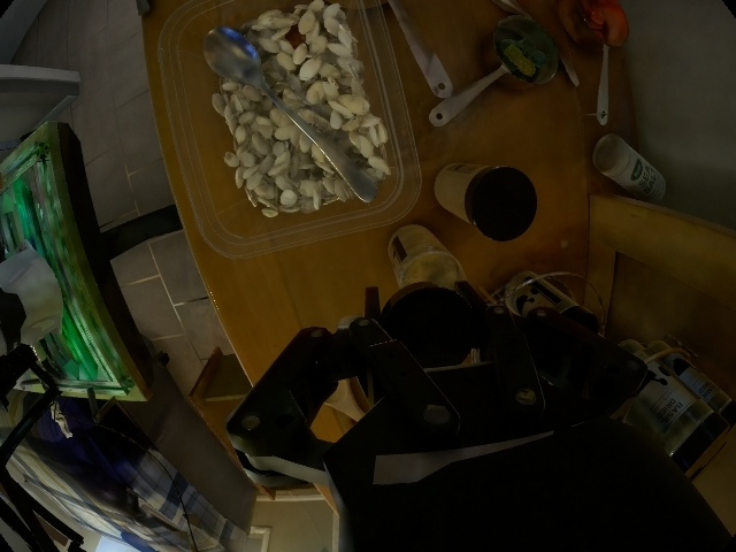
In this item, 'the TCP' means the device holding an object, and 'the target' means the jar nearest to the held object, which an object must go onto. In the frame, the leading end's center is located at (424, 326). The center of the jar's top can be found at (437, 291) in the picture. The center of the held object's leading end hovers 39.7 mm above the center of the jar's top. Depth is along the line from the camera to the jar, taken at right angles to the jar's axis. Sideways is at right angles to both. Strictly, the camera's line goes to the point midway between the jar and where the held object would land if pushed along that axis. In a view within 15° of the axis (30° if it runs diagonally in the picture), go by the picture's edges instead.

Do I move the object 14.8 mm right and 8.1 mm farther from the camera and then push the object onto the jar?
Not yet. Swing the object's back end 5° left and 10° farther from the camera, pivoting on its leading end. Then make that move, and guide it straight on.

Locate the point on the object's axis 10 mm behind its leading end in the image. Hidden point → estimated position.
(429, 334)

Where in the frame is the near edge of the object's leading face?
(402, 287)

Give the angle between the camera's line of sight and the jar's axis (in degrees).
29

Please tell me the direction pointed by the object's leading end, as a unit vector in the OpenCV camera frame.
[-0.05, -0.19, 0.98]

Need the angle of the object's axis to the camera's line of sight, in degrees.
24

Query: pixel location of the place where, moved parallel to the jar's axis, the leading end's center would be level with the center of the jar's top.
(410, 291)
